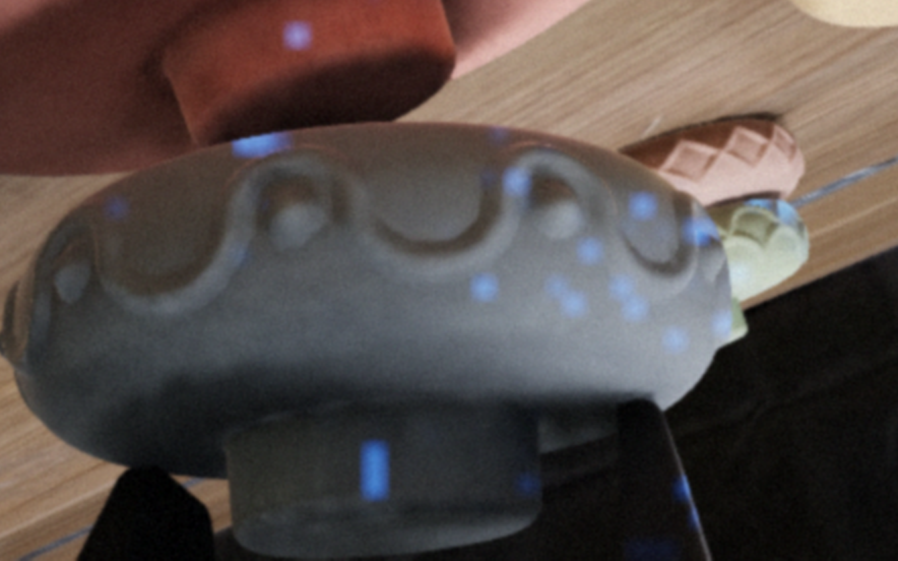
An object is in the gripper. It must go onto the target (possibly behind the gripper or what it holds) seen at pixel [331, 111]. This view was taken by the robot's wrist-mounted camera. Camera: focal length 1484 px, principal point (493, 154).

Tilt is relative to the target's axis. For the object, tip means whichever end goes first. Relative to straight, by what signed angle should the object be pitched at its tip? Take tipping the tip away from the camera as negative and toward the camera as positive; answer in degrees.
+7.7°

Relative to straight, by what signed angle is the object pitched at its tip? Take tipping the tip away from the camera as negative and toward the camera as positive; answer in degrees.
-7.7°

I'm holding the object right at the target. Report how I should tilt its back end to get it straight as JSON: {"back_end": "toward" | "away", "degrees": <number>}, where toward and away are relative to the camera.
{"back_end": "away", "degrees": 7.7}

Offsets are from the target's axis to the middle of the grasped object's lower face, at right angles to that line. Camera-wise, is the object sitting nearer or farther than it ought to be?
nearer

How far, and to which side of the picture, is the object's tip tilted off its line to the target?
13.9° to the right
